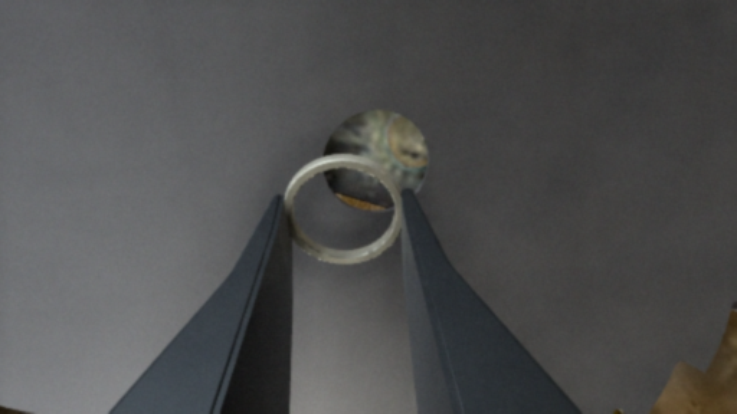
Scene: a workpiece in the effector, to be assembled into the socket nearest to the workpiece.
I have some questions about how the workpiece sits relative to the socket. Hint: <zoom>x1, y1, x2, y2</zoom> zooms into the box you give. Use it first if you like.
<zoom>180, 80, 470, 370</zoom>
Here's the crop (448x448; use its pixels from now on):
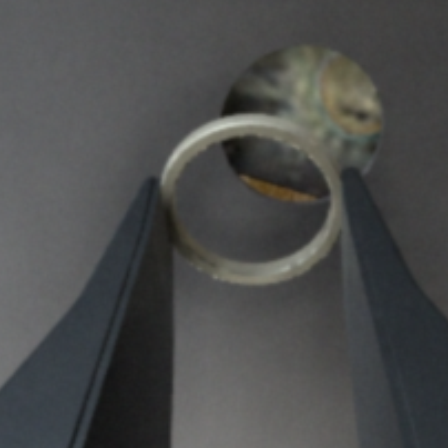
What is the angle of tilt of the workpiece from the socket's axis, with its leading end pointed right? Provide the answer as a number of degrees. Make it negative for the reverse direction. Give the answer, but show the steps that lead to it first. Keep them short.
Leading end at (253, 199)
10 mm back along its center line: (251, 232)
If it were straight, that would be at (256, 223)
The difference has a component of 6.4 px left
At about 6.59 px/mm, that's 6.4 / 6.59 = 1.0 mm
Its tail end leans asin(1.0 / 10) = 6° that way, so its leading end points right
Final answer: 6
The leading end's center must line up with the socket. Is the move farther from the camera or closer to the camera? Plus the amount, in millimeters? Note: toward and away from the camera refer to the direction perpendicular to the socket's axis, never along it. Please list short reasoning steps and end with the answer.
Leading end at (253, 199), socket at (302, 129)
Gap along the axis ≈ 16.8 mm
Pushed straight in, it lands at (249, 165)
Its miss has a component of 23.3 px farther from the camera
Scale that way ≈ 5.13 px/mm
Offset = 23.3 / 5.13 = 4.5 mm
Final answer: Closer, 4.5 mm
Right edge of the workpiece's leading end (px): (344, 182)
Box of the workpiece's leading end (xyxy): [160, 113, 345, 273]
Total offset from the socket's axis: 12.0 mm
